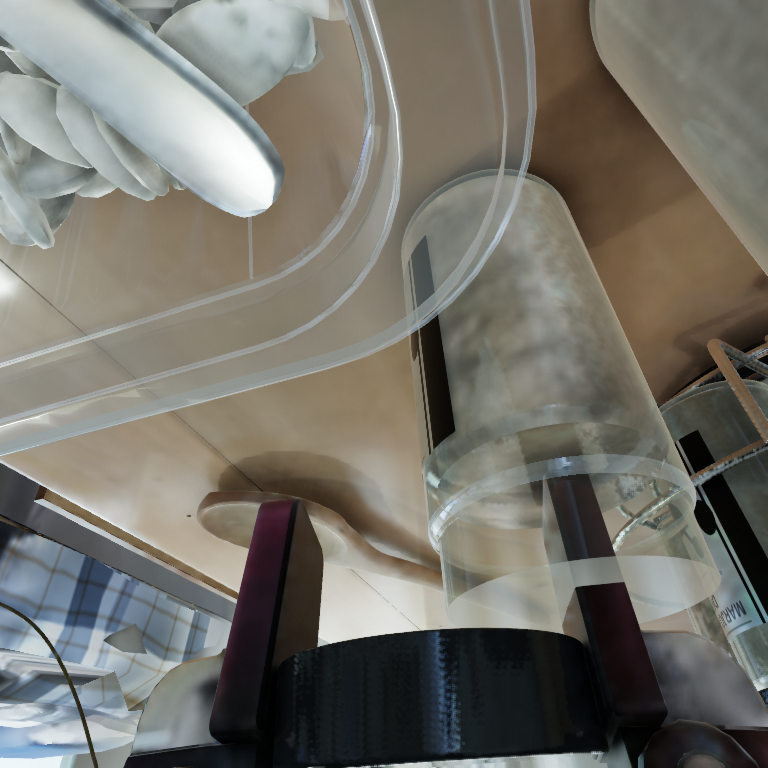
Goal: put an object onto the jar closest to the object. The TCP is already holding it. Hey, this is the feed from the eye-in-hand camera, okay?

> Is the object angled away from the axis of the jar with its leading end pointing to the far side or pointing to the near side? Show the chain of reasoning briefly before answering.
If it were straight, the object would be seen about 79° from end-on
It's seen about 81° from end-on
Its tail end leans 81 - 79 = 2° to the far side, so its leading end points to the near side
So: near side

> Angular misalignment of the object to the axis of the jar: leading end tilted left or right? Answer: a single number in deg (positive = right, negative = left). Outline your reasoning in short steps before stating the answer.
Leading end at (429, 661)
10 mm back along its center line: (437, 742)
If it were straight, that would be at (437, 742)
The difference has a component of 0.5 px left
At about 7.21 px/mm, that's 0.5 / 7.21 = 0.1 mm
Its tail end leans asin(0.1 / 10) = 1° that way, so its leading end points right
So: +1

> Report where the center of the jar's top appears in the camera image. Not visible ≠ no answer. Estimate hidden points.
(577, 605)

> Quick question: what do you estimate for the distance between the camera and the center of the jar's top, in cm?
9.1 cm

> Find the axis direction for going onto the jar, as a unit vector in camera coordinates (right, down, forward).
[-0.05, -0.78, 0.63]

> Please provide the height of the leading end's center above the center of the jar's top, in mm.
5.5 mm

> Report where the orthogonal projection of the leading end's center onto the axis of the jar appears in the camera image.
(588, 645)

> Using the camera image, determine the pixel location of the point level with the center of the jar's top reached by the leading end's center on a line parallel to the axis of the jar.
(426, 622)

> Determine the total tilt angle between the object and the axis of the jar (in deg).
2 degrees
